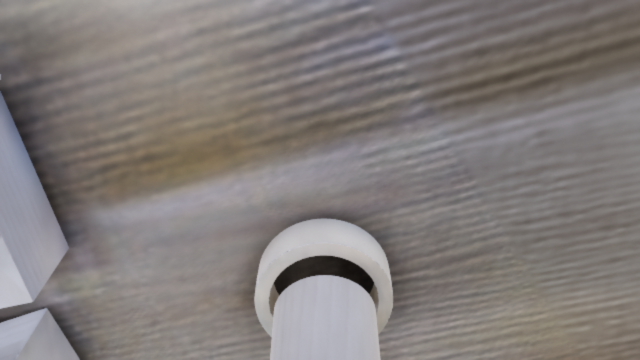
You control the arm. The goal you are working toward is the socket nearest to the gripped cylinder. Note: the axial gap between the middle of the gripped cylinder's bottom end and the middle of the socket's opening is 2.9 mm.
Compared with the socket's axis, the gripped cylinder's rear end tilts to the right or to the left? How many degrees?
0°
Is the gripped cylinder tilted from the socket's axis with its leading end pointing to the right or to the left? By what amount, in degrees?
0°
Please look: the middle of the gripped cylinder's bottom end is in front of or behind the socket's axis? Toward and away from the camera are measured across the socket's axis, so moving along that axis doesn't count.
behind
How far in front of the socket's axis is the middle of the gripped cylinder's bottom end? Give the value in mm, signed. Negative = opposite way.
-2
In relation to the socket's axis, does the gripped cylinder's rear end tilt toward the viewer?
no
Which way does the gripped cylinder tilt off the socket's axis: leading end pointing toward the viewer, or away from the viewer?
toward
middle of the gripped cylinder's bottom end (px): (324, 314)
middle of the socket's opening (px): (323, 302)
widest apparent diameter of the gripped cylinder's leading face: 102 px
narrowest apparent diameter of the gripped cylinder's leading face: 75 px
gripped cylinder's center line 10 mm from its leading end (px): (324, 338)
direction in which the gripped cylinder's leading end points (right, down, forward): [0.00, -0.54, 0.84]
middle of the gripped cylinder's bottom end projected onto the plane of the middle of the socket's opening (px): (324, 308)
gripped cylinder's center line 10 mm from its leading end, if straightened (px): (324, 335)
